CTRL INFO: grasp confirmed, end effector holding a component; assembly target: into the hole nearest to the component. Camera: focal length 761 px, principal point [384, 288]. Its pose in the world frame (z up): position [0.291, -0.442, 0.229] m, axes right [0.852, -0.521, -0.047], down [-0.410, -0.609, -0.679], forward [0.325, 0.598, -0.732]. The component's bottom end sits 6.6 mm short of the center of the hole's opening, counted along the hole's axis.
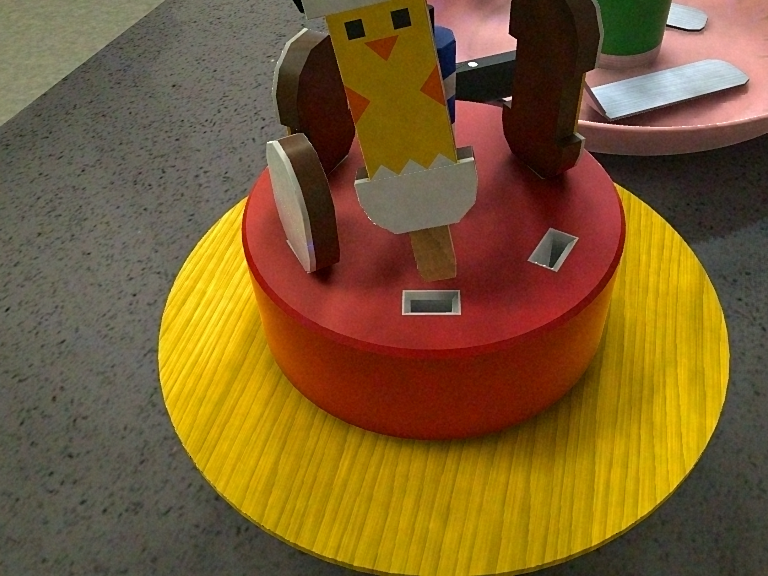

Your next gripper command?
Swing the component's top 12° right and 13° toward the camera, pivoting on its leading end. Shift the component 2.2 mm left and 1.6 mm toward the camera. Then slide it straight in.
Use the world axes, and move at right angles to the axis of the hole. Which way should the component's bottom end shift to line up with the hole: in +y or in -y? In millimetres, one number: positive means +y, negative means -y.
-0.1
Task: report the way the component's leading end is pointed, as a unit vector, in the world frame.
[0.04, -0.30, -0.95]
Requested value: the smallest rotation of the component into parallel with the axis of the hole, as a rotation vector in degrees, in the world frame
[17, 2, 0]
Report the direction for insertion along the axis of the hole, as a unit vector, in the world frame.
[0.00, 0.00, -1.00]
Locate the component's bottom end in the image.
[440, 278]
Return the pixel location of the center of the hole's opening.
[431, 302]
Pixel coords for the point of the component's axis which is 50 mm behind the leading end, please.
[392, 75]
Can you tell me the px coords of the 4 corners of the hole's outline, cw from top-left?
[406, 293], [455, 293], [456, 311], [406, 311]
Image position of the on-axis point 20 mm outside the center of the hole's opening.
[431, 242]
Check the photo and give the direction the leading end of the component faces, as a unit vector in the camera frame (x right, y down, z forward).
[0.23, 0.81, 0.53]
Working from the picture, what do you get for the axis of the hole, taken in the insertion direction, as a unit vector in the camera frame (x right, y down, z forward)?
[0.05, 0.68, 0.73]
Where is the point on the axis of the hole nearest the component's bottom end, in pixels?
[431, 283]
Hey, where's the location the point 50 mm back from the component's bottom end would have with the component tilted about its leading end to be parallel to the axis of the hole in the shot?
[442, 96]
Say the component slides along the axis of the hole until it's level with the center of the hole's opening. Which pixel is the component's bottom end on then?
[440, 297]
